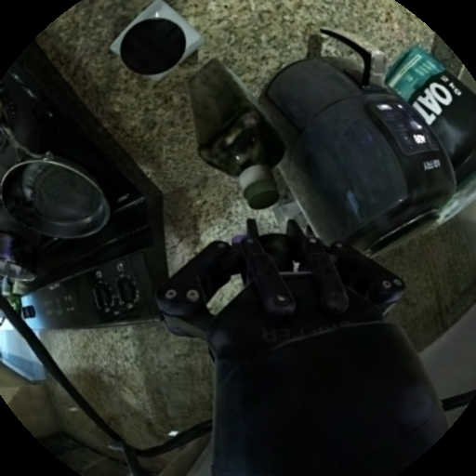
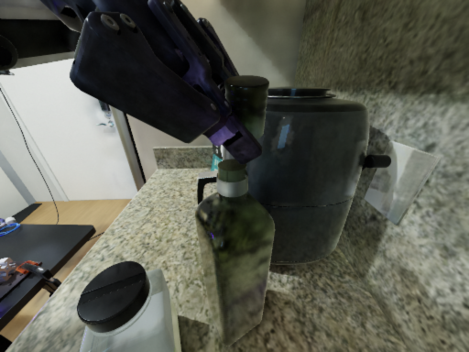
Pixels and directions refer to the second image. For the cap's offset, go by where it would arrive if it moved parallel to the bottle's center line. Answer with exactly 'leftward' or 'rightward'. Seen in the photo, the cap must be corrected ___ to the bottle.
leftward
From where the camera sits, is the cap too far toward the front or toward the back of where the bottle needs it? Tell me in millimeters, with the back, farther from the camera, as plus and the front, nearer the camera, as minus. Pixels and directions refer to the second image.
-2.5 mm
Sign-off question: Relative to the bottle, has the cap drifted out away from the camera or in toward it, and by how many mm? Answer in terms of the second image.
In toward the camera, 2.5 mm
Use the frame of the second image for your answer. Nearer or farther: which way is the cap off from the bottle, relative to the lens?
Nearer
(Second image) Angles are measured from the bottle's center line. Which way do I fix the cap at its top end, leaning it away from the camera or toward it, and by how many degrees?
Away from the camera, 14°
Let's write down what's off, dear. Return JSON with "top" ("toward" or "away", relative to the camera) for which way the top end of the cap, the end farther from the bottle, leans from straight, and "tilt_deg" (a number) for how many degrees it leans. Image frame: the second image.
{"top": "toward", "tilt_deg": 14}
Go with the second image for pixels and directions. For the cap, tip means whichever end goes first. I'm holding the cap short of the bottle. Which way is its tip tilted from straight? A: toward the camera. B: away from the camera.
B
